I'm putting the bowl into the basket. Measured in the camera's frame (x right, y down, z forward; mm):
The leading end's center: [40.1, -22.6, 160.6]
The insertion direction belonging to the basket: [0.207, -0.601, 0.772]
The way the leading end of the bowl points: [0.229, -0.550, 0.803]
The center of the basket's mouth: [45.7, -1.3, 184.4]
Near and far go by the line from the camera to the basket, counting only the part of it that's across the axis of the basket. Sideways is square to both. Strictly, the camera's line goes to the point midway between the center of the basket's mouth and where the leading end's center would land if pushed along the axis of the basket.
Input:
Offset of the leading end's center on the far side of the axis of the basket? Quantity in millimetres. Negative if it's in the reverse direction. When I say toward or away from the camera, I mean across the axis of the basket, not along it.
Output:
-31.7
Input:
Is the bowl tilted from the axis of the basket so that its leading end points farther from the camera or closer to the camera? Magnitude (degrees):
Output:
Farther, 4°
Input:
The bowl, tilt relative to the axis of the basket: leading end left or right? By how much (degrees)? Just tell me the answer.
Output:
Right, 1°
